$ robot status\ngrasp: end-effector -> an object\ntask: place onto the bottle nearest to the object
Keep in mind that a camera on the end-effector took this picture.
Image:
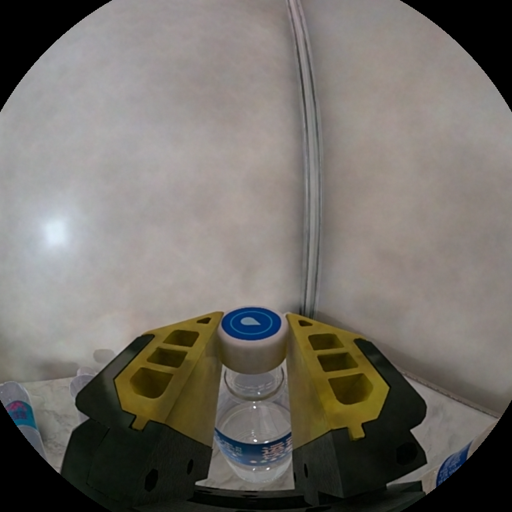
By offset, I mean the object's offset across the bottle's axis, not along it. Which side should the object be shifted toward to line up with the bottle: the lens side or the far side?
the far side
